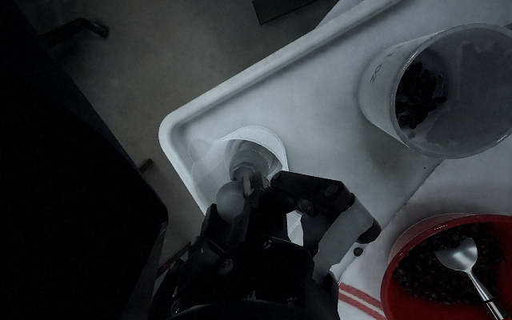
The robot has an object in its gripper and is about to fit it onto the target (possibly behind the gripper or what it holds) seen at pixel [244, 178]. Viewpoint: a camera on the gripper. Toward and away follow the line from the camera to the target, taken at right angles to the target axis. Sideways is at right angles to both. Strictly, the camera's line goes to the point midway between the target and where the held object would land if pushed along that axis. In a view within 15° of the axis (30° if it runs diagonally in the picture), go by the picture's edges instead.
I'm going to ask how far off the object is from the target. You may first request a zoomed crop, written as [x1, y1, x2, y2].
[180, 150, 280, 250]
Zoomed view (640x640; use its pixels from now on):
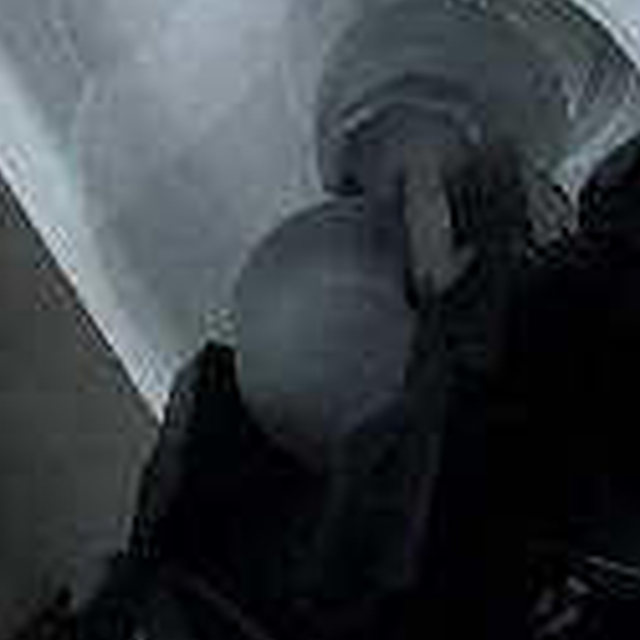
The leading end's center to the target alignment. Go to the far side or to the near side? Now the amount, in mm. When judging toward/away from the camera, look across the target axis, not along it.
3.8 mm to the near side
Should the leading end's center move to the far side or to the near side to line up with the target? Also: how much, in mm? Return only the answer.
3.8 mm to the near side
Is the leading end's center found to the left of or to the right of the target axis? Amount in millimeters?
2.2 mm right
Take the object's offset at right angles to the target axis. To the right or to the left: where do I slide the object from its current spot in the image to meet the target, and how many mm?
To the left, 2.2 mm
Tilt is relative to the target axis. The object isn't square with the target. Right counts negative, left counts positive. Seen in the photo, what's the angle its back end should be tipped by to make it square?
11°
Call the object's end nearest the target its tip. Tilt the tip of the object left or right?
Right
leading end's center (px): [364, 319]
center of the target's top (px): [413, 178]
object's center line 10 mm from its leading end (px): [363, 361]
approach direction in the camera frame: [0.14, -0.31, 0.94]
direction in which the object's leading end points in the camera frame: [-0.06, -0.31, 0.95]
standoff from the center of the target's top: 33.2 mm
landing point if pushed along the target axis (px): [416, 209]
